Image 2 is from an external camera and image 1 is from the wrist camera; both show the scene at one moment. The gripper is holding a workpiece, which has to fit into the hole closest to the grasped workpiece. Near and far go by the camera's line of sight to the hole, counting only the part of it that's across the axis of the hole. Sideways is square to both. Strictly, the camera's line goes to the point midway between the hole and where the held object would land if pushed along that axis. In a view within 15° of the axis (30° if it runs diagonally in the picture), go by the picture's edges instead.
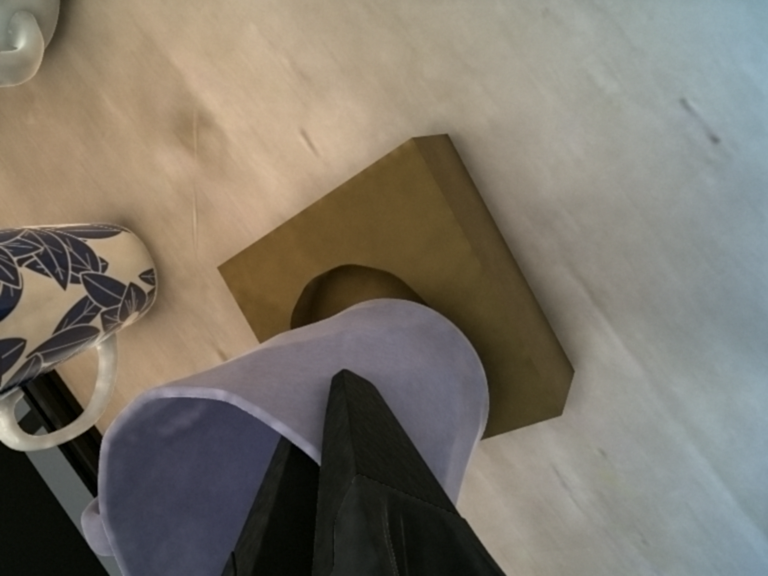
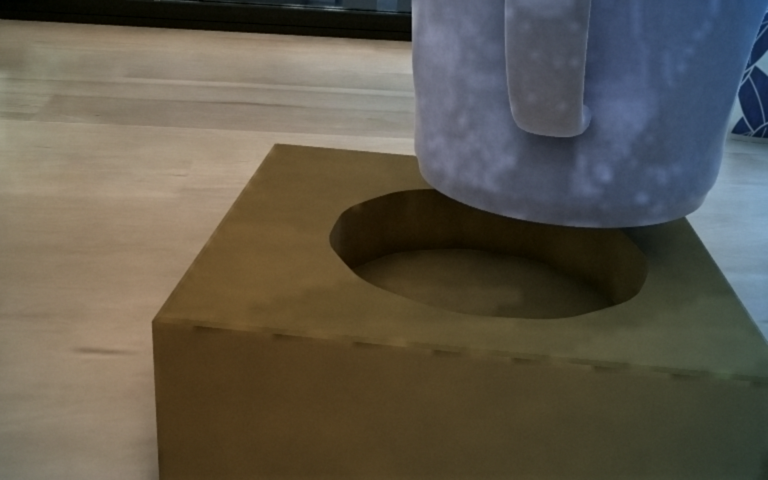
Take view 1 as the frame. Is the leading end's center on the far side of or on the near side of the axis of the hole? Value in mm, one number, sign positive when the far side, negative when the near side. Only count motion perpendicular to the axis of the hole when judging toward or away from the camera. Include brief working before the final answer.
View 1: leading end at [401, 383], hole at [364, 349]
View 2: leading end at [558, 174], hole at [487, 242]
Let g be the gap along the axis, d the offset away from view 1's camera, and s the offset downward in view 1
s ≈ 20.3 mm
In view 1 it looks -2.9 mm out along the axis: 0.58 g + 0.82 d - 0.06 s = -2.9
In view 2 it looks 18.6 mm out along the axis: 0.92 g - 0.36 d + 0.14 s = 18.6
Solving: g = 12.8 mm, d = -11.1 mm
Final answer: -11.1
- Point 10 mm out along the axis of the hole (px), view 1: [352, 358]
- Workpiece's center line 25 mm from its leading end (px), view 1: [373, 412]
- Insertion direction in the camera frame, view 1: [0.41, -0.27, 0.87]
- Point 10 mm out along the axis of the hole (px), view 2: [492, 202]
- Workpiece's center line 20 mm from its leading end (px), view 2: [569, 92]
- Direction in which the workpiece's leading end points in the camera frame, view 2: [-0.04, 0.92, 0.40]
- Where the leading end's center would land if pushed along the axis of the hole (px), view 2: [551, 222]
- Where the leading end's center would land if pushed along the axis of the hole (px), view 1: [414, 370]
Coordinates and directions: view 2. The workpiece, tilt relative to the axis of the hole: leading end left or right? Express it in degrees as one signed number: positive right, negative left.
1
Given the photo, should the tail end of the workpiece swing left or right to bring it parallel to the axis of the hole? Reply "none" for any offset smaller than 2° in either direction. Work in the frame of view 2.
none
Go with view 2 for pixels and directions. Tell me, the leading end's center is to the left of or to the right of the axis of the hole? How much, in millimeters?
14.3 mm right
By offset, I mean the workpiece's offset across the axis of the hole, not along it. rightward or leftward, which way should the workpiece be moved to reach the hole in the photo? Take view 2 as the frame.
leftward
